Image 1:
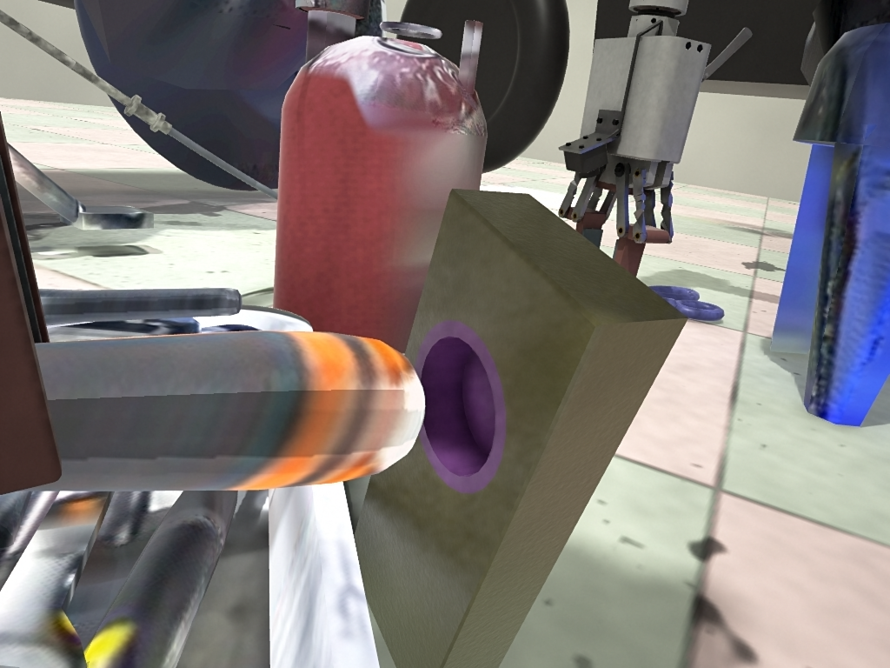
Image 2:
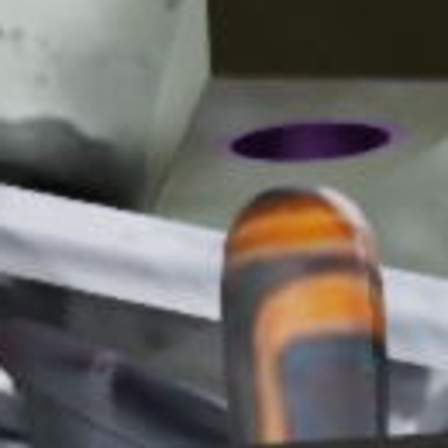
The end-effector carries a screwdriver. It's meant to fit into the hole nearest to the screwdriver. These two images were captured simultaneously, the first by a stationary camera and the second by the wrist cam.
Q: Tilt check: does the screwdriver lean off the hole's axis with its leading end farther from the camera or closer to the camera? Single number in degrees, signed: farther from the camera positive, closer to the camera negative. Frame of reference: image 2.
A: 6
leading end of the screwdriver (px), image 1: (411, 404)
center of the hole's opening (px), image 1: (454, 406)
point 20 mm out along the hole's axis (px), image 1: (364, 418)
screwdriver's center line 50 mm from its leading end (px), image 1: (139, 412)
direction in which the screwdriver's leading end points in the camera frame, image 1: [0.83, 0.03, 0.55]
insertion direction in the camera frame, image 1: [0.85, -0.06, 0.52]
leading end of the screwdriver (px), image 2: (295, 190)
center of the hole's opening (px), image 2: (310, 143)
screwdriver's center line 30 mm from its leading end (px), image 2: (306, 362)
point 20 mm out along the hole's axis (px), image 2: (317, 255)
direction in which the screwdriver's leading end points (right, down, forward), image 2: [-0.06, -0.96, 0.26]
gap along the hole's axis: 8.3 mm
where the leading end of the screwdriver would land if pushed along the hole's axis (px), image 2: (293, 144)
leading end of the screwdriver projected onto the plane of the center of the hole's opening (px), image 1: (446, 399)

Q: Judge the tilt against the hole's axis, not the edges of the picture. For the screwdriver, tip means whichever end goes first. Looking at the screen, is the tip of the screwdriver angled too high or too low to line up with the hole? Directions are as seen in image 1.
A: Too low
